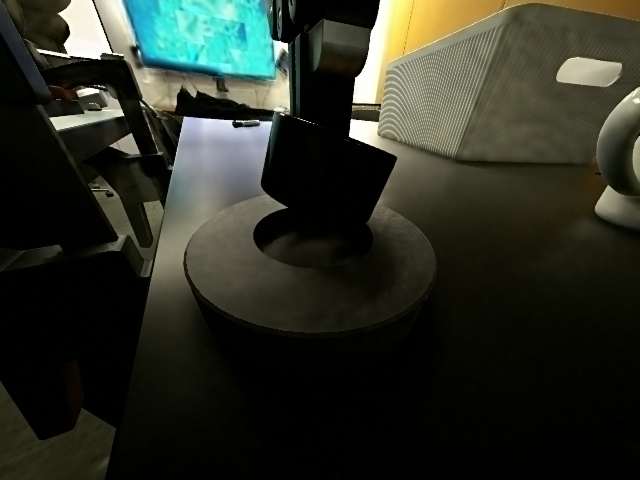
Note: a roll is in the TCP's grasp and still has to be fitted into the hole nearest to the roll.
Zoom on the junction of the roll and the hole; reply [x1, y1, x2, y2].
[210, 100, 420, 310]
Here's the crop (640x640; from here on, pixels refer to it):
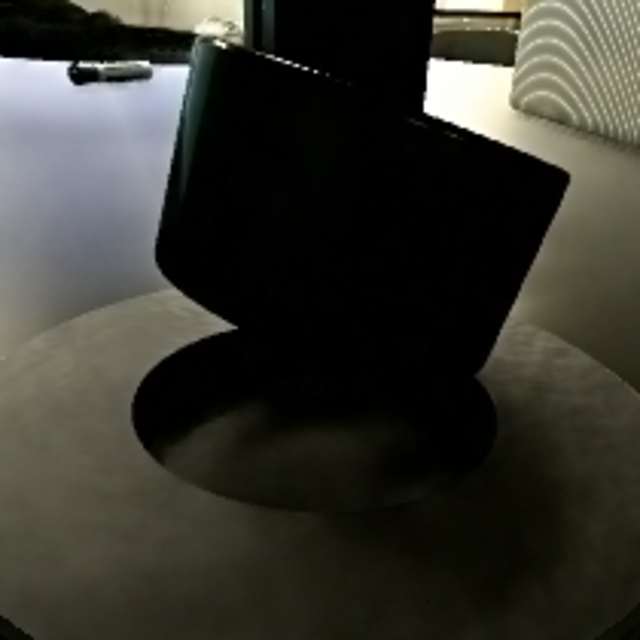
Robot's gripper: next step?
Tilt the roll's top 15.4 degrees left and 5.7 degrees to the near side, pivoting on its leading end. Move the roll 1 mm left and 10 mm to the near side. Then push it straight in.
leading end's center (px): (325, 301)
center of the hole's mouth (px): (317, 394)
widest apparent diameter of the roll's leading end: 348 px
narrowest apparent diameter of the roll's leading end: 95 px
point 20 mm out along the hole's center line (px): (322, 246)
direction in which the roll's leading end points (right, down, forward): [-0.31, 0.84, 0.44]
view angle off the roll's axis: 74.6 degrees
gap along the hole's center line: 9 mm
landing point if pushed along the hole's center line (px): (323, 360)
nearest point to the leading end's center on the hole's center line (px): (319, 330)
